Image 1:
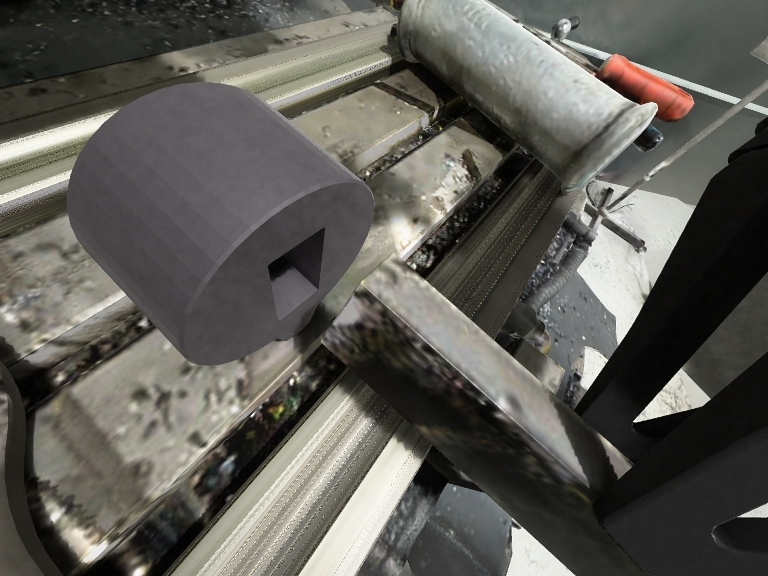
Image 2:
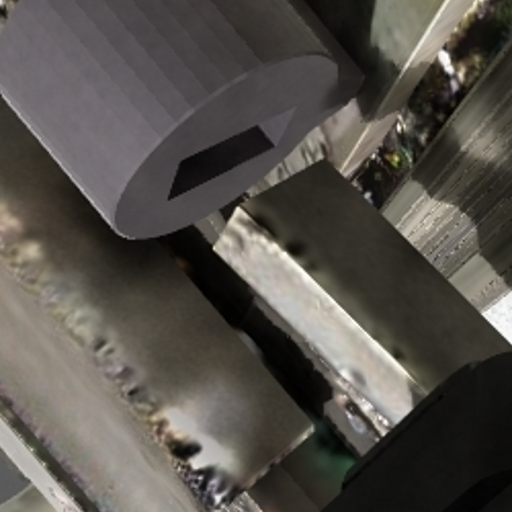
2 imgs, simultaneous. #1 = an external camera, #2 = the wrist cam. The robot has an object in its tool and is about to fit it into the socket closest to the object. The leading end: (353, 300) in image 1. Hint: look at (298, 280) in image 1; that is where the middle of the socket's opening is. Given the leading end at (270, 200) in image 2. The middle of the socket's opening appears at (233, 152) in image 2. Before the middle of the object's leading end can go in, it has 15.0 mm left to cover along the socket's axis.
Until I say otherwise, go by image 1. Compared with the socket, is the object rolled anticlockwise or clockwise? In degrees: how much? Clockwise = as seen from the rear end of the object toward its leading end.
Clockwise, 13°
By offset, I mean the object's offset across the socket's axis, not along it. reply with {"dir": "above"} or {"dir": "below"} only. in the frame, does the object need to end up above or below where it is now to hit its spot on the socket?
{"dir": "below"}
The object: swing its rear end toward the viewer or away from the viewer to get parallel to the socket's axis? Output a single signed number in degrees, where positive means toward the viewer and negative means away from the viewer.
6
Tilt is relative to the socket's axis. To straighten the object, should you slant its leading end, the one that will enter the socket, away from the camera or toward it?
away
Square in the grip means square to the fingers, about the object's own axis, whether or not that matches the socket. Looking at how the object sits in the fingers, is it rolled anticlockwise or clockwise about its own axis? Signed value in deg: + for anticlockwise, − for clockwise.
25
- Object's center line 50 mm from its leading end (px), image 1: (500, 432)
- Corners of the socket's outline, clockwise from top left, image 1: (267, 265), (325, 226), (318, 289), (278, 322)
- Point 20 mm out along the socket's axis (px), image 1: (352, 330)
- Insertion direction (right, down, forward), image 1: [-0.74, -0.66, 0.15]
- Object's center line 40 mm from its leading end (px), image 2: (401, 330)
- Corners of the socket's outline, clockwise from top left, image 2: (180, 160), (297, 106), (276, 146), (166, 201)
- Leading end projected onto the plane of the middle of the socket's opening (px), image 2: (226, 146)
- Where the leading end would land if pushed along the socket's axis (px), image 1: (313, 263)
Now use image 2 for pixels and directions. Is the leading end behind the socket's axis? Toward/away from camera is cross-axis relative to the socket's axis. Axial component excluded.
No
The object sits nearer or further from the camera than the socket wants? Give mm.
Nearer, 6 mm.
